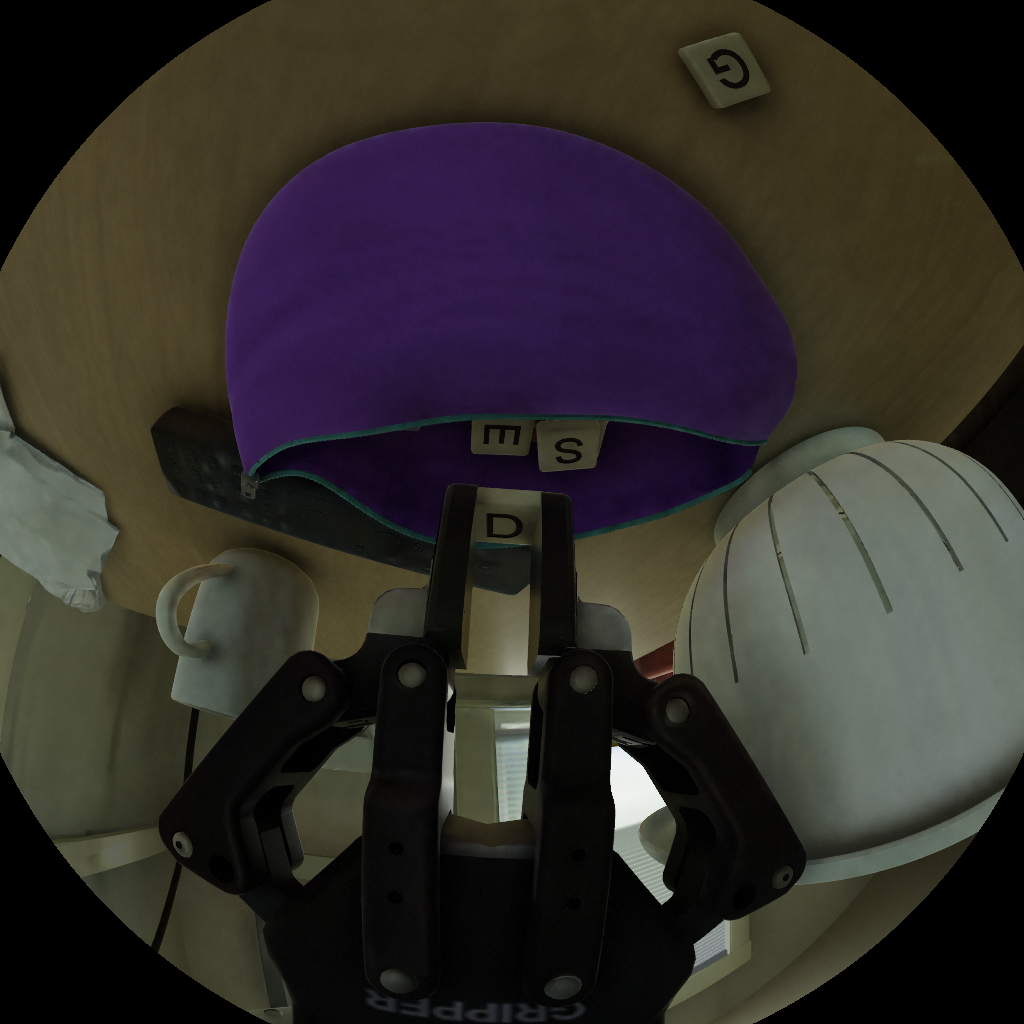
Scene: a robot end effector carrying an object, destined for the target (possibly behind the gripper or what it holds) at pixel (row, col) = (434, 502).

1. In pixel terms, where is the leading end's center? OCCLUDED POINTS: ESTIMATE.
[506, 510]

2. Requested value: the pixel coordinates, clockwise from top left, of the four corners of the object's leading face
[468, 485], [547, 490], [538, 532], [470, 527]

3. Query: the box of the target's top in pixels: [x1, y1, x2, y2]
[470, 409, 537, 457]

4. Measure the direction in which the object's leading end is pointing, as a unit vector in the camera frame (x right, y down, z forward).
[0.04, -0.82, 0.57]

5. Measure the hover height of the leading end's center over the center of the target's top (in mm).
30.0

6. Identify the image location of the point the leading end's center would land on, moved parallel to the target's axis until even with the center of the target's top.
[502, 431]

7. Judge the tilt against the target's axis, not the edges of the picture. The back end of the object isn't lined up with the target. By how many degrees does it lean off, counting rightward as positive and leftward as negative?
-5°

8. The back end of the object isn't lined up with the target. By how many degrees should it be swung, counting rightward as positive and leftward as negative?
+5°

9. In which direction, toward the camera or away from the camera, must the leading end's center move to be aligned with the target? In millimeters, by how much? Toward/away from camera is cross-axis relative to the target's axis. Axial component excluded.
1.6 mm away

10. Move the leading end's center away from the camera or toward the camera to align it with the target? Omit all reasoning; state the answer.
away

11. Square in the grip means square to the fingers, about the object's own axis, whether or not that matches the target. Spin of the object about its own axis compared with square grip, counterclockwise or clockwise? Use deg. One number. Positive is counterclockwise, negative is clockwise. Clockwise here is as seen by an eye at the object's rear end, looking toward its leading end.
1

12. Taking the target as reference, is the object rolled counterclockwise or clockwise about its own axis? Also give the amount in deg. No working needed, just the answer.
2° counterclockwise

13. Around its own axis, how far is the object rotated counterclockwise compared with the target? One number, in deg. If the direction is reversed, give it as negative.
2
